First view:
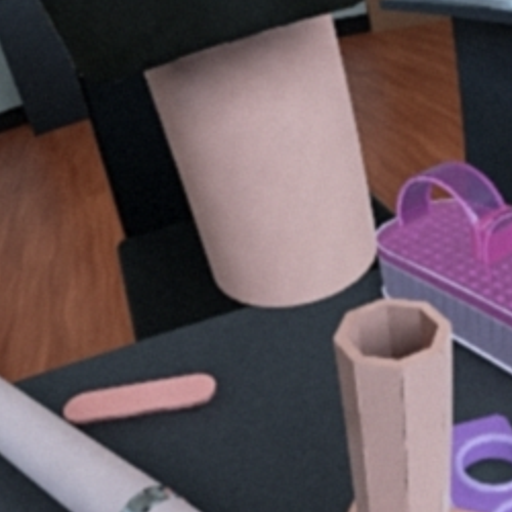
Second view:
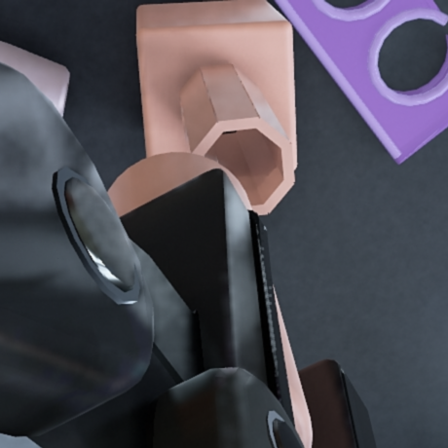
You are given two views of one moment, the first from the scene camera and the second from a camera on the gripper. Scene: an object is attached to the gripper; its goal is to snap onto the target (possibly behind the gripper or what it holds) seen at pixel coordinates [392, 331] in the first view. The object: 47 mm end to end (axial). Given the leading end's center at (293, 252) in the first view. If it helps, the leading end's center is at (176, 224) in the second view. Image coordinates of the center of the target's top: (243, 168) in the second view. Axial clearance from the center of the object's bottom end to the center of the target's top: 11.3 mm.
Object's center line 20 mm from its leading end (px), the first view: (248, 81)
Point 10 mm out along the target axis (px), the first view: (384, 255)
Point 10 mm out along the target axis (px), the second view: (251, 189)
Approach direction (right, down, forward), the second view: [-0.14, -0.34, 0.93]
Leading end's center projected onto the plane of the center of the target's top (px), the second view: (173, 198)
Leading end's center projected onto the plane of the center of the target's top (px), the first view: (309, 336)
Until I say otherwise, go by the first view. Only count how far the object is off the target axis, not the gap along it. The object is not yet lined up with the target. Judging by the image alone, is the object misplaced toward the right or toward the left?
Toward the left
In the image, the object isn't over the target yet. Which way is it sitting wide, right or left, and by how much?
Left, 9.6 mm
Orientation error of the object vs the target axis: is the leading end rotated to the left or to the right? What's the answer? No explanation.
Right
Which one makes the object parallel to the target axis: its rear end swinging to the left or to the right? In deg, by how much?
Right, 2°
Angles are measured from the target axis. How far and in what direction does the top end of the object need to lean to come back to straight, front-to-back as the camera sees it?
6° away from the camera
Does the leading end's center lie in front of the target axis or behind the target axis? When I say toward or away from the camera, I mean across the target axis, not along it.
Behind
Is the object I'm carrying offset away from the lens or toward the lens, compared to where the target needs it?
It's offset away from the lens.
